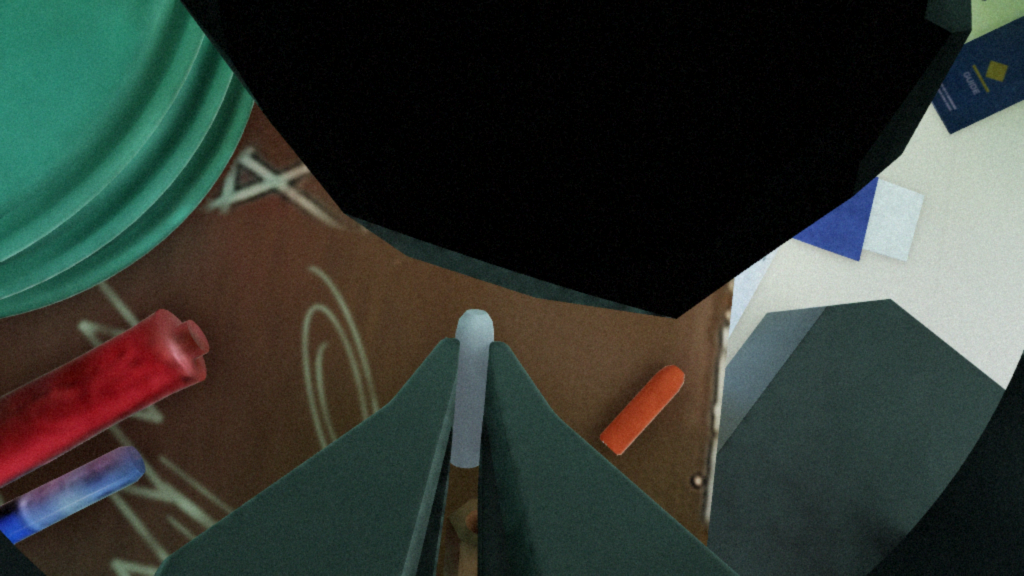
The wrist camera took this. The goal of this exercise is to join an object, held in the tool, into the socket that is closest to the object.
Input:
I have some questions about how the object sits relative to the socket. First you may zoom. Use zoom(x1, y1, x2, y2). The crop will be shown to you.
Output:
zoom(240, 216, 600, 576)
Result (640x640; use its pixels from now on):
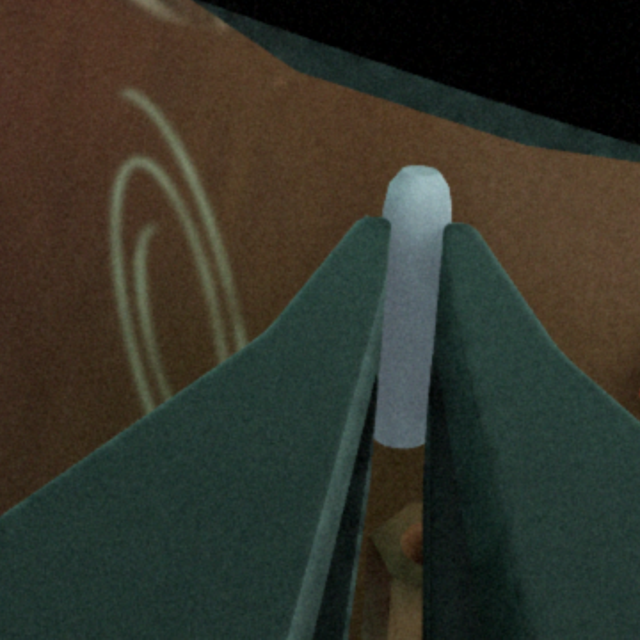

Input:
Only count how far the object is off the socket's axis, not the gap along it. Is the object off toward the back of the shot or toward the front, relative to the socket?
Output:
Toward the back

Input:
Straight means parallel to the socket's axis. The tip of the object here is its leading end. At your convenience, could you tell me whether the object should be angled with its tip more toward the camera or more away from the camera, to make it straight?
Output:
Away

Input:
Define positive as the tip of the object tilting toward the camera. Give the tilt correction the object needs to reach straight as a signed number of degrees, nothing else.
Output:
-7
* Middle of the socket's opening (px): (438, 543)
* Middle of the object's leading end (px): (400, 435)
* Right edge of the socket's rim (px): (475, 546)
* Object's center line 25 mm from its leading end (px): (418, 200)
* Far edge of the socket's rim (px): (439, 519)
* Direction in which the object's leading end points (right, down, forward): [-0.08, 0.97, 0.24]
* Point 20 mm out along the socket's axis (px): (453, 370)
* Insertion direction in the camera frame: [-0.09, 0.93, 0.36]
